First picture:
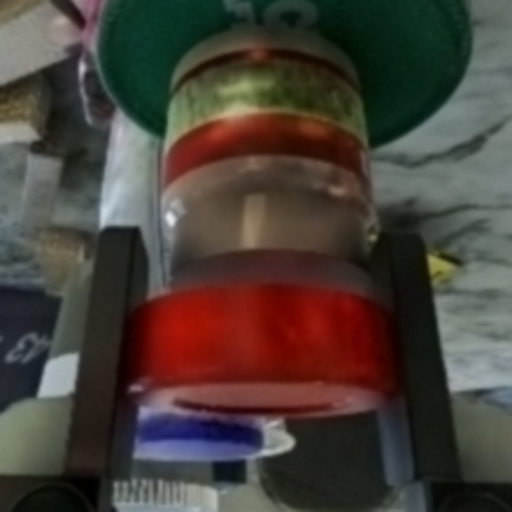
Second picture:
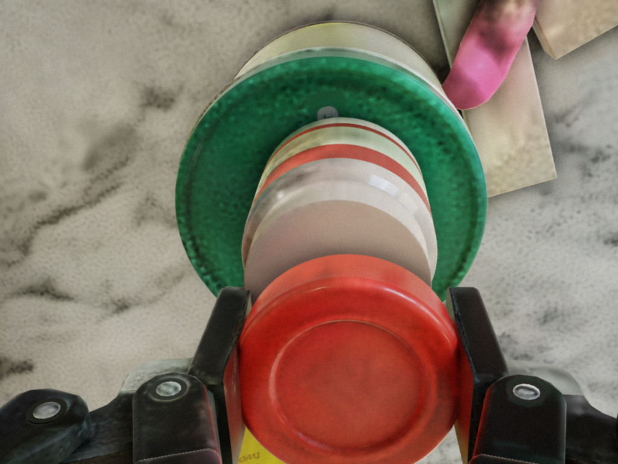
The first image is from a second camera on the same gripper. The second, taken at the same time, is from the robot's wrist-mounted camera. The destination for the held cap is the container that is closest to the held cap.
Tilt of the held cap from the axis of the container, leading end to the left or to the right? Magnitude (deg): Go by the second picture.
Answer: Right, 1°

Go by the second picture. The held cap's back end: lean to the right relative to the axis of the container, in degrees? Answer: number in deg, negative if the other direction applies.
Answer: -1

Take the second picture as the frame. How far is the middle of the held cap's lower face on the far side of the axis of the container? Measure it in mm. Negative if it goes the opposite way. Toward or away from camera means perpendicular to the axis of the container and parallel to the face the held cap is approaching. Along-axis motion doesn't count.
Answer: +10

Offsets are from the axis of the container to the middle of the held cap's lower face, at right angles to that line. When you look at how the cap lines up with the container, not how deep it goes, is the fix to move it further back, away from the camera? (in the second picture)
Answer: No

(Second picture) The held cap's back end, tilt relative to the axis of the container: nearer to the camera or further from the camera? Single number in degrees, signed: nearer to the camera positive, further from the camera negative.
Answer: +4

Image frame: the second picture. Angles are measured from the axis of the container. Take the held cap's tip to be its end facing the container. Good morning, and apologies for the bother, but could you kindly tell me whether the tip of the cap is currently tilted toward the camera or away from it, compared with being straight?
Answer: Away
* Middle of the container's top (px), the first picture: x=269, y=290
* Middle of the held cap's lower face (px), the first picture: x=259, y=319
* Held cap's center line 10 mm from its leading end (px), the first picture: x=259, y=381
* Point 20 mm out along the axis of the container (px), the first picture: x=271, y=400
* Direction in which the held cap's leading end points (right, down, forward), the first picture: [0.01, -0.85, 0.52]
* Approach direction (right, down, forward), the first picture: [0.01, -0.82, 0.57]
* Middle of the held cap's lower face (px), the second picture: x=348, y=352
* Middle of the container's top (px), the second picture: x=337, y=287
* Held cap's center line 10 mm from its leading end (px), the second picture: x=347, y=378
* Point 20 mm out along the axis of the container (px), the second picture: x=334, y=338
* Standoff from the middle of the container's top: 9 mm
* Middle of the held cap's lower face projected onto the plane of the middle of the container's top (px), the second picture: x=348, y=329
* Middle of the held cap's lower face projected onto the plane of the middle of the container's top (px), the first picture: x=258, y=270

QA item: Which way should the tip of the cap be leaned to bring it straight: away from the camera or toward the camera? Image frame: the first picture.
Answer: The tip should be leaned 4° away from the camera.

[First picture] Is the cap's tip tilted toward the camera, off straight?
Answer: Yes.
